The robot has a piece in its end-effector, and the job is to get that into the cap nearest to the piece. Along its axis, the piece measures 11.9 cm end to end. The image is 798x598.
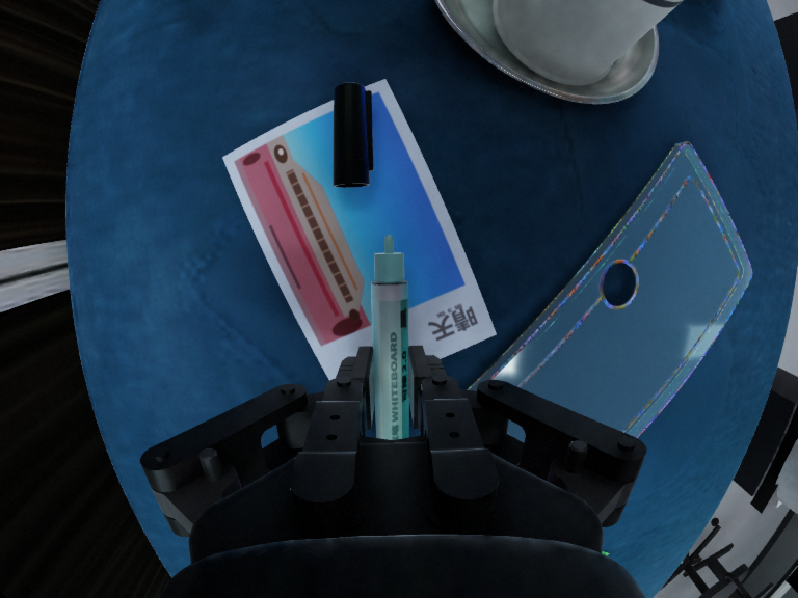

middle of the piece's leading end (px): (388, 234)
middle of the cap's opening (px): (351, 185)
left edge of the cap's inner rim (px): (335, 186)
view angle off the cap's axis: 84°
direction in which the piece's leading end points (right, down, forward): [-0.01, -0.98, -0.18]
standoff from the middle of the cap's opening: 0.0221 m
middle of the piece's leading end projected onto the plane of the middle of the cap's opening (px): (387, 182)
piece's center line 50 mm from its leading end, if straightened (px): (392, 348)

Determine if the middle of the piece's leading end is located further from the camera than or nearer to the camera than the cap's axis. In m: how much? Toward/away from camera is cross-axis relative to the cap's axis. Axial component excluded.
Hard to tell from this view: probably between 0.0170 m nearer and 0.0000 m. I'd look again from closer, or from another side.

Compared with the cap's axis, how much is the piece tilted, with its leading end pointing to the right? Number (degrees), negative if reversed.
1
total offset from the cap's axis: 0.0168 m
